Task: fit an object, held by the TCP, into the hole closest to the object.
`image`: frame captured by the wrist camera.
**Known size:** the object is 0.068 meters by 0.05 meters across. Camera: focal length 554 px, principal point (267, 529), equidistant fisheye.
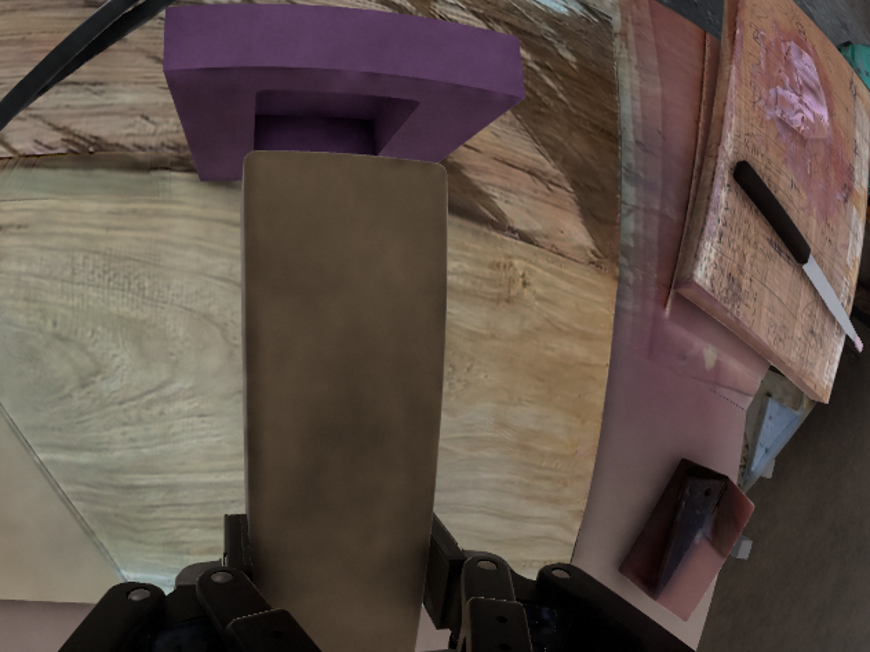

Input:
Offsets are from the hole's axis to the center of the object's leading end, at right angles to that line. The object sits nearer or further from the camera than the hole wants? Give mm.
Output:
Nearer, 34.3 mm.

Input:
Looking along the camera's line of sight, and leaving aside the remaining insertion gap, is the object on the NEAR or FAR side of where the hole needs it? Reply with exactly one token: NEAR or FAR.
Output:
NEAR
